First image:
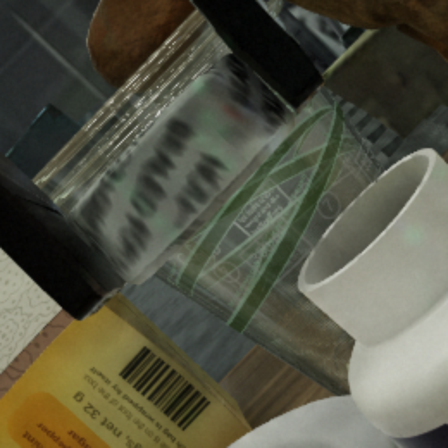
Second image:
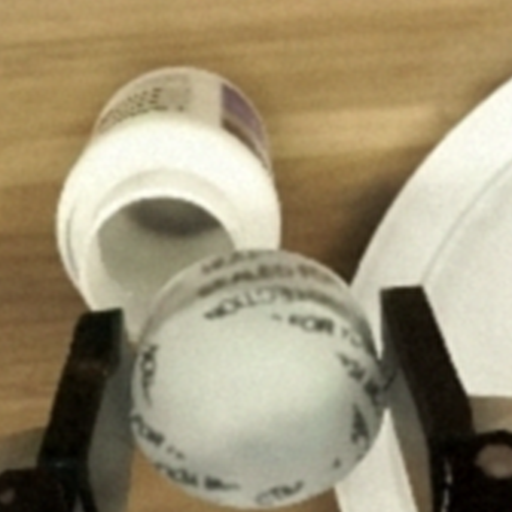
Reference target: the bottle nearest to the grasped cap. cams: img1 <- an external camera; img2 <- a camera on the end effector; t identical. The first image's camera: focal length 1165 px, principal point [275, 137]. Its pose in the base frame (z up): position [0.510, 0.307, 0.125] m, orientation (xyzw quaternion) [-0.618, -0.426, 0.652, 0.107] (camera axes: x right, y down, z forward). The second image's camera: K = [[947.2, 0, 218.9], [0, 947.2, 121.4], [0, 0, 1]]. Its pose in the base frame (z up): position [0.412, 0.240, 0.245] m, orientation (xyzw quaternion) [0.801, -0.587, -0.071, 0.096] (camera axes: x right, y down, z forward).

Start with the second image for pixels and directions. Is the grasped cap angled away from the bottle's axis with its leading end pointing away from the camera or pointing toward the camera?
toward

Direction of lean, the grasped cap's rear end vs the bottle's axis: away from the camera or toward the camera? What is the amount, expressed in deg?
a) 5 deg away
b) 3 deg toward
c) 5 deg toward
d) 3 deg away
a

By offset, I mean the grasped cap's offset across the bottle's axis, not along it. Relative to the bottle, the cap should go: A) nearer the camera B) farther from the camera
A

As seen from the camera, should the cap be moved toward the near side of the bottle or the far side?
near

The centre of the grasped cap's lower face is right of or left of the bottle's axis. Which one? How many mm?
16.6 mm right

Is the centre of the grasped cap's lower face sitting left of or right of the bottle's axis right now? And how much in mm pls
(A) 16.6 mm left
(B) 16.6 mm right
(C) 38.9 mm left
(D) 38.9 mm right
B
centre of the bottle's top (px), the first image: [364, 217]
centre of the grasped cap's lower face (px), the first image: [217, 204]
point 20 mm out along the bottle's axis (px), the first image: [276, 132]
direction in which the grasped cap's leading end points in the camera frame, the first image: [0.71, 0.70, 0.03]
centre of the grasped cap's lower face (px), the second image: [254, 347]
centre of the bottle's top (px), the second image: [162, 269]
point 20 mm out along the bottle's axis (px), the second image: [155, 317]
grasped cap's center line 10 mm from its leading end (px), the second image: [256, 382]
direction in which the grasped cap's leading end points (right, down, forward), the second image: [0.00, -0.33, 0.94]
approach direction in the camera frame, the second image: [0.00, -0.24, 0.97]
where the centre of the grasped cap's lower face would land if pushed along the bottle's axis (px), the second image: [251, 303]
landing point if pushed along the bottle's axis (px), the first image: [292, 275]

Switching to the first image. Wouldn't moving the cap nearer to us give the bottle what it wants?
Yes

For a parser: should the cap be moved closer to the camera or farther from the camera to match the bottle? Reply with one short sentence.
It should be moved closer to the camera.
